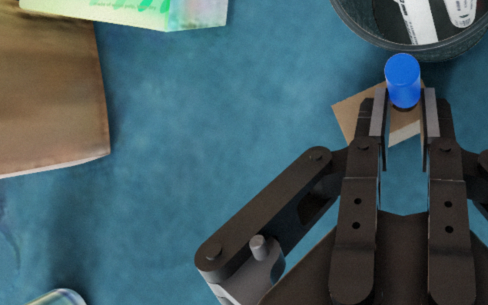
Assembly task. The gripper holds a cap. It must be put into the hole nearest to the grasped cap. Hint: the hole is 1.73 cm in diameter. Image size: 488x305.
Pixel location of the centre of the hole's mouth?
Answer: (404, 98)

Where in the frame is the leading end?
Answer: (404, 92)

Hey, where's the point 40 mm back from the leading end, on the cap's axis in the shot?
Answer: (402, 70)

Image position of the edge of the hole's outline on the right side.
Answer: (418, 96)

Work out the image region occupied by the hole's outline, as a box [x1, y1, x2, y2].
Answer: [389, 84, 418, 112]

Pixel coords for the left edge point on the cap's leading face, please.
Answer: (388, 93)

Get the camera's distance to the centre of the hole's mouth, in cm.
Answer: 21.7 cm

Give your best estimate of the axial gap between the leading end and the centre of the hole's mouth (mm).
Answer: 27 mm

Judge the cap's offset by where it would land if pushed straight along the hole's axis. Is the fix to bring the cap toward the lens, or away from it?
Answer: Away from the lens, 6 mm.

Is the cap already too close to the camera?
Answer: Yes

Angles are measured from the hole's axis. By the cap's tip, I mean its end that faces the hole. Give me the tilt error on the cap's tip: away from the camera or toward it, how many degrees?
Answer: Away from the camera, 5°

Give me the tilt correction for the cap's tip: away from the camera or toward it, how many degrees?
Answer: Toward the camera, 5°

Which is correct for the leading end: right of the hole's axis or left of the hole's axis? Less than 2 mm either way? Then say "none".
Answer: none
